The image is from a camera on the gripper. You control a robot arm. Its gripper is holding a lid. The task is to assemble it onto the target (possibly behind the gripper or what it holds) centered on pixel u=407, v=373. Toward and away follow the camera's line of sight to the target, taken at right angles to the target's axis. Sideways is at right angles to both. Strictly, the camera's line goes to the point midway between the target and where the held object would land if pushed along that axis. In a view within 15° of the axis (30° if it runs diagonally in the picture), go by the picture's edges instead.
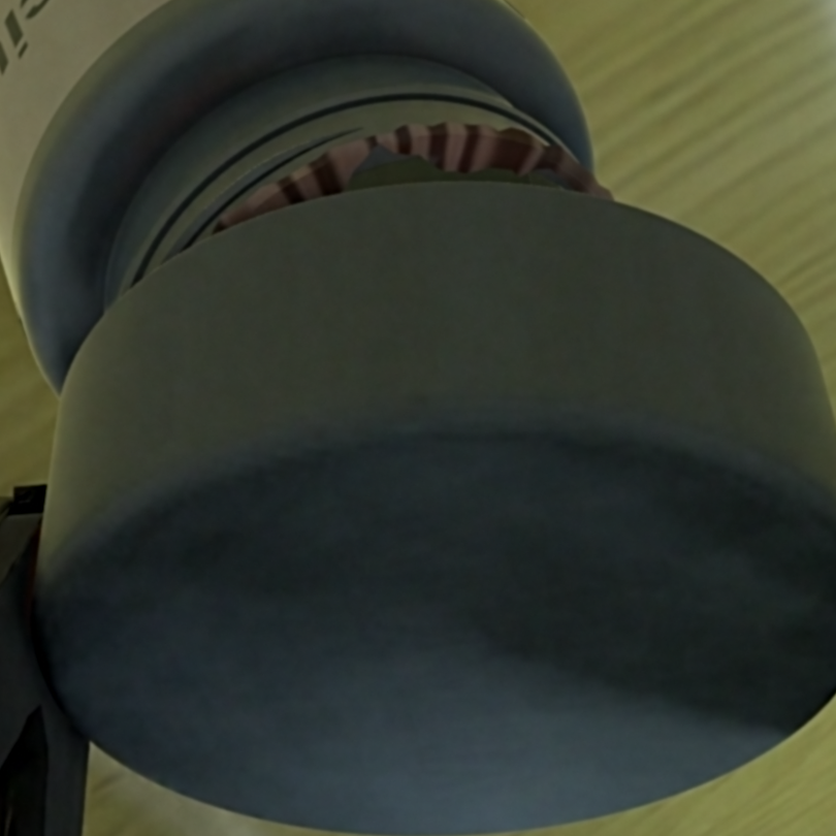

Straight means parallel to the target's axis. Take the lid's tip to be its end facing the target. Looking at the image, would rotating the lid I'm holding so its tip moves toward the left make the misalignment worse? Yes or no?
No
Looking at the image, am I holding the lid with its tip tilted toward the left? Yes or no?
No
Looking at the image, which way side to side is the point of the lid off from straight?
Right
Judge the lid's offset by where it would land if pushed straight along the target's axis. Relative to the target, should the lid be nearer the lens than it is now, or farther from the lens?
Farther
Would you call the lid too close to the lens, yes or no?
Yes
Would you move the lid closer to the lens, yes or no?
No
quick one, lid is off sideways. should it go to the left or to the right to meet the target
to the right
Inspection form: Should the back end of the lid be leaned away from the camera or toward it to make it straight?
The back end should be leaned 5° toward the camera.
